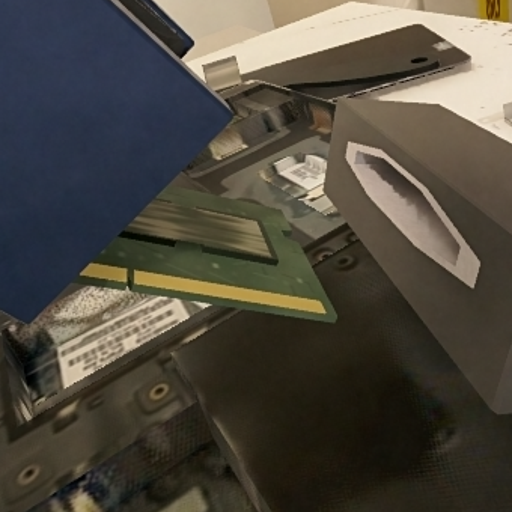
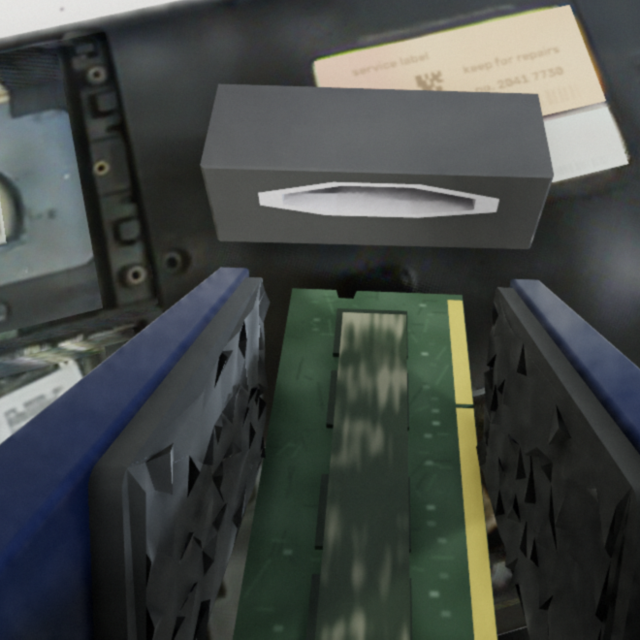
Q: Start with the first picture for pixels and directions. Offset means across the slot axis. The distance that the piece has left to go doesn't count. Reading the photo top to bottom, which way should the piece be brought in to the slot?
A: Toward the top

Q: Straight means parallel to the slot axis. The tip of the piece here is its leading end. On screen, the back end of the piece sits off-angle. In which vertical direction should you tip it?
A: Down

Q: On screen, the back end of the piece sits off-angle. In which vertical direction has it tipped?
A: Up

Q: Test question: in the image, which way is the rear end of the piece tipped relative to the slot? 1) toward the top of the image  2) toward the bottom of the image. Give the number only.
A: 1

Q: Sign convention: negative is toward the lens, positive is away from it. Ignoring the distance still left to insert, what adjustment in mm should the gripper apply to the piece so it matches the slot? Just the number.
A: -4.3

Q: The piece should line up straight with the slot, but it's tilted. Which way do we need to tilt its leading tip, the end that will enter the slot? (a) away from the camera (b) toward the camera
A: b
